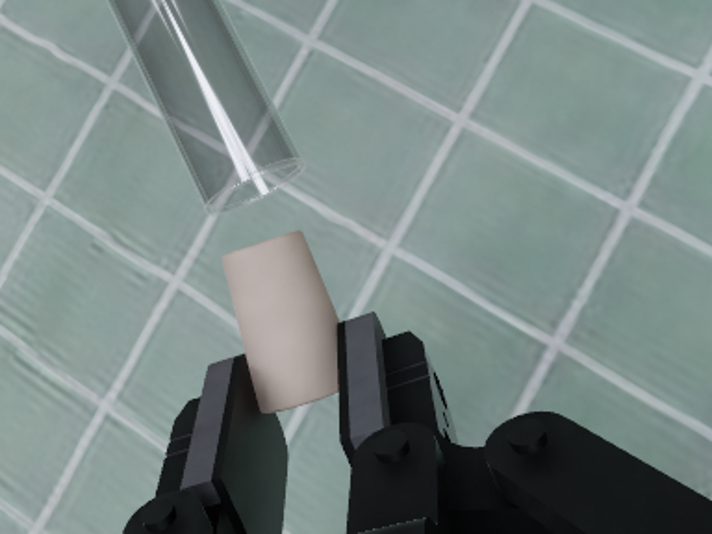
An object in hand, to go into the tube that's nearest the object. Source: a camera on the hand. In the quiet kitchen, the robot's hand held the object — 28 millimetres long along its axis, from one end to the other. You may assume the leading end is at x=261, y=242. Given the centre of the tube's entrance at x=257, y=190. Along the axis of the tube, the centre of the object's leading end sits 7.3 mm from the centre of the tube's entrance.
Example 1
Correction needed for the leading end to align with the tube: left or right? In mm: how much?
Right, 3.5 mm
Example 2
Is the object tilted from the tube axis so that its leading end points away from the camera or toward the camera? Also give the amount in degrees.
Toward, 7 degrees
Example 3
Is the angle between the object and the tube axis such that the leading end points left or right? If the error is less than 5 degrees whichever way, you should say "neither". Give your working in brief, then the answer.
Leading end at x=261, y=242
20 mm back along its center line: x=297, y=352
If it were straight, that would be at x=311, y=346
The difference has a component of 15.7 px left
At about 5.7 px/mm, that's 15.7 / 5.7 = 2.8 mm
Its back end leans asin(2.8 / 20) = 8° that way, so its leading end points right
=> Right
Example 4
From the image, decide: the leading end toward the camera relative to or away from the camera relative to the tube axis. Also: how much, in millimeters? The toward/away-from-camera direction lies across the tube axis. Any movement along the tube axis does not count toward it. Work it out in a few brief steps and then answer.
Leading end at x=261, y=242, tube at x=257, y=190
Gap along the axis ≈ 7.3 mm
Pushed straight in, it lands at x=243, y=207
Its miss has a component of 8.7 px away from the camera
Scale that way ≈ 1.1 px/mm
Offset = 8.7 / 1.1 = 7.9 mm
=> Away, 7.9 mm
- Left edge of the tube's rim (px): x=213, y=212
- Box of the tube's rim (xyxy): [213, 166, 300, 213]
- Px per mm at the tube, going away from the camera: 1.1
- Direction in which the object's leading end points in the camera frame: [-0.31, -0.93, 0.21]
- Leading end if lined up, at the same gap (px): x=275, y=227
